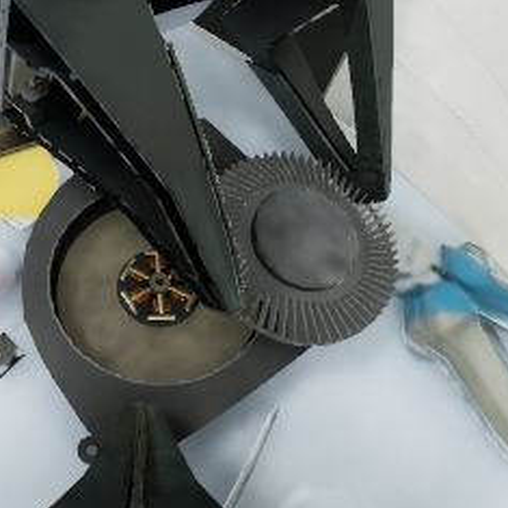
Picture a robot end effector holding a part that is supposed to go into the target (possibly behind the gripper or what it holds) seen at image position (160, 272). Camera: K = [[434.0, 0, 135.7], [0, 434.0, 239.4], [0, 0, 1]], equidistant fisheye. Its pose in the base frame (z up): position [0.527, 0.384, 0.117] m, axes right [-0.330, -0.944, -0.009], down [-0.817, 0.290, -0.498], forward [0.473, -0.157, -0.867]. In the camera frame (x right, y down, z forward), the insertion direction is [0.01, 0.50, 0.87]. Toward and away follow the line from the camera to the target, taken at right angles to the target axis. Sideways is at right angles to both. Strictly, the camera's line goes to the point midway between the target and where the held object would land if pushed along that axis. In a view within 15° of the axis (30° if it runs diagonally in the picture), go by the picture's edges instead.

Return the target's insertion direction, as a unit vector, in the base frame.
[0.00, 0.00, -1.00]
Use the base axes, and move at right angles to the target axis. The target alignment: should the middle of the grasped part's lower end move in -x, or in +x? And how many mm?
+x, 8 mm
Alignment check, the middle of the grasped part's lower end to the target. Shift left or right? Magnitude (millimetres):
left, 33 mm
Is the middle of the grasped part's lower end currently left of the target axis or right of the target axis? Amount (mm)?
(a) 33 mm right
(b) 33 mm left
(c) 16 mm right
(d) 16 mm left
a
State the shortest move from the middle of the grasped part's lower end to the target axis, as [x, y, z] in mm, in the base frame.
[7.6, 39.0, 0.0]
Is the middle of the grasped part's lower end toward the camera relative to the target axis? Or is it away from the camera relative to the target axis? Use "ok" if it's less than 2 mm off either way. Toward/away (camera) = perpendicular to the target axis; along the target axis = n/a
away
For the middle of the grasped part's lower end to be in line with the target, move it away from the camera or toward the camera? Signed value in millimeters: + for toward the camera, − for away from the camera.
22
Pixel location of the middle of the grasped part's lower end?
(301, 243)
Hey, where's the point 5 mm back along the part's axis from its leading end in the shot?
(307, 234)
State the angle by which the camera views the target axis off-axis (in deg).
26 degrees
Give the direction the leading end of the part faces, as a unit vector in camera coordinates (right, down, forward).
[-0.01, 0.49, 0.87]
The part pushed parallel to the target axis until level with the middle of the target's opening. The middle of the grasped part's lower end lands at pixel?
(295, 252)
